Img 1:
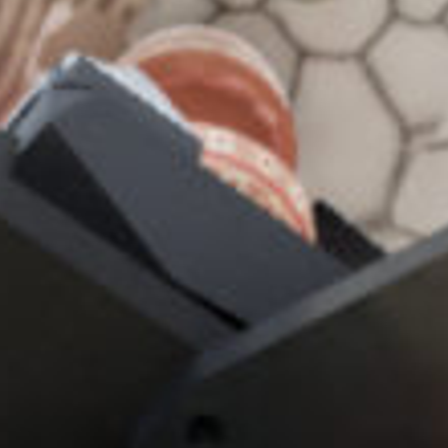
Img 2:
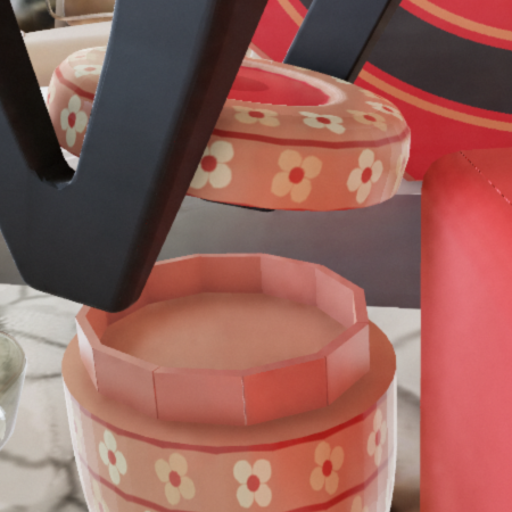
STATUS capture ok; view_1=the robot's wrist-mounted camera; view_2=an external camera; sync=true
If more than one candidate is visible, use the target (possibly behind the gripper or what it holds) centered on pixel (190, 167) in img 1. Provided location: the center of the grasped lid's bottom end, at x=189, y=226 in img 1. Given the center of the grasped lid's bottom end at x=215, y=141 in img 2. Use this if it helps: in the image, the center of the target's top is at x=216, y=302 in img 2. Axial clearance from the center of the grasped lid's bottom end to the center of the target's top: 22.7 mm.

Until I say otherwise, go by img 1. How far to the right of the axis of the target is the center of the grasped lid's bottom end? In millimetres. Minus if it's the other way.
0

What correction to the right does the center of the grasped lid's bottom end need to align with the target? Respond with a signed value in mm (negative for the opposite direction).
0

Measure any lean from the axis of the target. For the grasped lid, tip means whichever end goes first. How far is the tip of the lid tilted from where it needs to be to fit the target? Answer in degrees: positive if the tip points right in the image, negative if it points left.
+6°

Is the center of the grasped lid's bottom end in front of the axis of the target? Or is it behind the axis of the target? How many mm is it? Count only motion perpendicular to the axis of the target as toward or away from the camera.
behind, 2 mm

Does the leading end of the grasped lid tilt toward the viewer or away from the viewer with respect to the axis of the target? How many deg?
toward, 15 degrees

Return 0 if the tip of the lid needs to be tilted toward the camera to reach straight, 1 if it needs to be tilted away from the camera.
1
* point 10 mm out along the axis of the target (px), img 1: x=189, y=188
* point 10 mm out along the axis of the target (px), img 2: x=210, y=235
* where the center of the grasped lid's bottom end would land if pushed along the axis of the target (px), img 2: x=227, y=300
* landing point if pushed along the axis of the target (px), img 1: x=192, y=174
